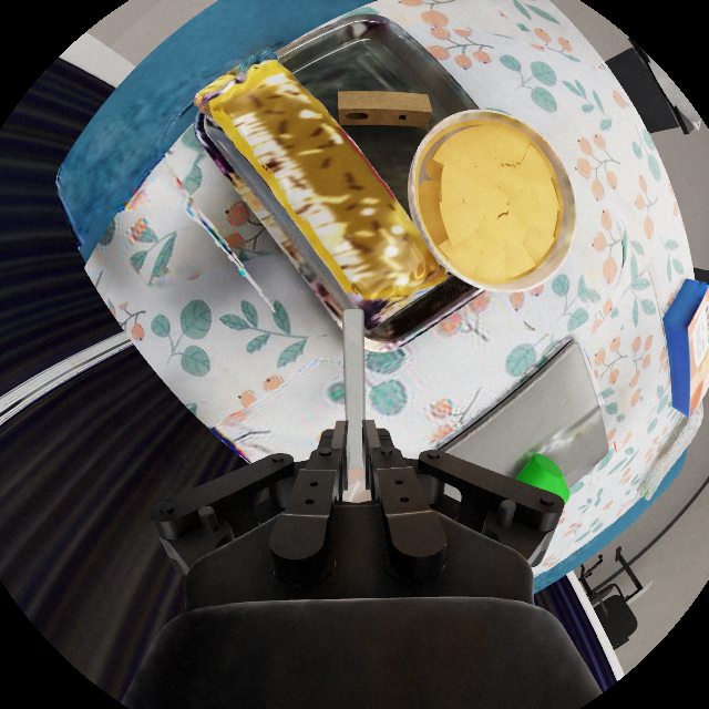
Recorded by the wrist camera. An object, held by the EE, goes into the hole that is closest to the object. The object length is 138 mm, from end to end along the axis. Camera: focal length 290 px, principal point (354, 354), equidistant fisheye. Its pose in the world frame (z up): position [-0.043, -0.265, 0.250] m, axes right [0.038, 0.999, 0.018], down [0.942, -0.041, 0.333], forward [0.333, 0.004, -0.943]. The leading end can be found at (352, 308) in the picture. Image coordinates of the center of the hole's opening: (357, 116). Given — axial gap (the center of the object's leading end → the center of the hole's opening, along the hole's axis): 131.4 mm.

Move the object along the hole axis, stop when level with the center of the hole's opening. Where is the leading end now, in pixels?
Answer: (345, 122)

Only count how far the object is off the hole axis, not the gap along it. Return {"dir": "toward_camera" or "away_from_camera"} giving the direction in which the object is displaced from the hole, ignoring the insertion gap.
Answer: {"dir": "away_from_camera"}

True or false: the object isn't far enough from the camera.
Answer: False

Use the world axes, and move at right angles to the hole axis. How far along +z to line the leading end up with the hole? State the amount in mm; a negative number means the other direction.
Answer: +6.4

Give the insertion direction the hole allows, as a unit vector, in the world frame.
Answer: [-0.95, 0.00, -0.30]

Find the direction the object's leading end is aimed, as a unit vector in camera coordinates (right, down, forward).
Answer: [-0.02, -1.00, 0.07]

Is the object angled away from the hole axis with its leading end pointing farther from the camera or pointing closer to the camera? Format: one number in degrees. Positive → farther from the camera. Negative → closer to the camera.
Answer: +6.0

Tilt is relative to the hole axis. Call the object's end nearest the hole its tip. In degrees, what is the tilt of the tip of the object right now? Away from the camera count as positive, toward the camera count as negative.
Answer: +6.0°

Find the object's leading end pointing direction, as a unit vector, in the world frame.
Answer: [-0.92, 0.02, -0.39]

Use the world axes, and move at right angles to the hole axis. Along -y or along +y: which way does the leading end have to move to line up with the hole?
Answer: +y

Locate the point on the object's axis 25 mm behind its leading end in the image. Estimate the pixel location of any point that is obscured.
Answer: (353, 353)

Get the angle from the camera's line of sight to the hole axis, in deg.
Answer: 45.1
